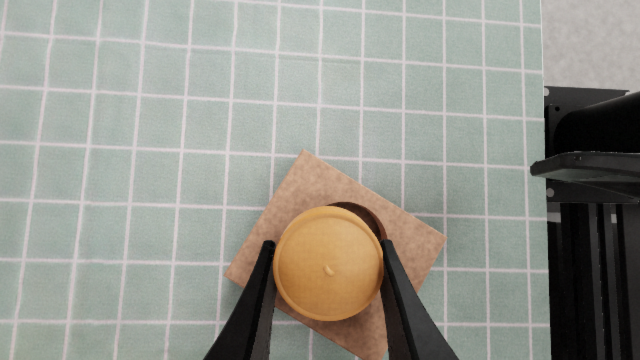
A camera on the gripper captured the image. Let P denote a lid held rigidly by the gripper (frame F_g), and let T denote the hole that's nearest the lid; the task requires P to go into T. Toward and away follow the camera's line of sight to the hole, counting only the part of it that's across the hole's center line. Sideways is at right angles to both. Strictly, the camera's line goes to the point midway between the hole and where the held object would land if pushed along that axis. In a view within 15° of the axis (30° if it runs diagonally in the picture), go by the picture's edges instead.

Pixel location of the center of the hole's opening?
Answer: [344, 246]

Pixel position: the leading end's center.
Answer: [327, 254]

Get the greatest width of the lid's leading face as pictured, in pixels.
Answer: 98 px

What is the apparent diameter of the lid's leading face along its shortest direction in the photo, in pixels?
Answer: 95 px

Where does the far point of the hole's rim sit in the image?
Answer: [364, 288]

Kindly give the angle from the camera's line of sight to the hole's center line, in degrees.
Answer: 16 degrees

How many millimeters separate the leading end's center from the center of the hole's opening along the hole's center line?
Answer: 14.6 mm

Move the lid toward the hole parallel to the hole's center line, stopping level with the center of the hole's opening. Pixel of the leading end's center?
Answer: [325, 248]

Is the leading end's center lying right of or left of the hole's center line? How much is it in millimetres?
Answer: Left, 12.1 mm

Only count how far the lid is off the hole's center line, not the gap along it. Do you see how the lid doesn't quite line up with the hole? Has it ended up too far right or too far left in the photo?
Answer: It's ended up too far left.

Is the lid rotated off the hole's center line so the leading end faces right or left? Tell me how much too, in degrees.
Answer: Right, 6 degrees

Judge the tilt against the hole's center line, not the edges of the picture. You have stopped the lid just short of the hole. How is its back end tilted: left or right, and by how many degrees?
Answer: Left, 6°

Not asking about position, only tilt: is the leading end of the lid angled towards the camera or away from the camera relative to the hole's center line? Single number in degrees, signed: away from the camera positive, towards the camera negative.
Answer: -5
